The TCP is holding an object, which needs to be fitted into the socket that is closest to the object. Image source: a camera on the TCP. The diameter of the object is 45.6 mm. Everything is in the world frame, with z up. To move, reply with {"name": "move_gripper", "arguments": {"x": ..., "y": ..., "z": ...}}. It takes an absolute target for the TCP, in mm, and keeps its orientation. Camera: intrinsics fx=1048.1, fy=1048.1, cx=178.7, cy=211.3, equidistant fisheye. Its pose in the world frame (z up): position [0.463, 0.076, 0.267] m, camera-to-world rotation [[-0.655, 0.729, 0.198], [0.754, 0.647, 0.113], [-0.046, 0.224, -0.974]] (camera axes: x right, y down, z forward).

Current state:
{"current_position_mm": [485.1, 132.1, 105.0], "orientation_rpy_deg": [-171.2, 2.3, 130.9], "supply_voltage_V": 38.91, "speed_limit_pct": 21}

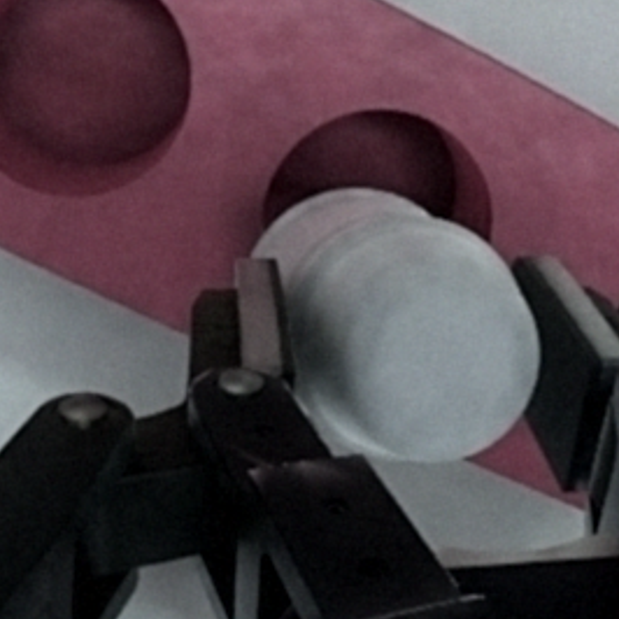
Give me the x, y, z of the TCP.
[485.1, 132.1, 105.0]

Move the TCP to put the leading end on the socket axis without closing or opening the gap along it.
{"name": "move_gripper", "arguments": {"x": 471.4, "y": 127.6, "z": 105.0}}
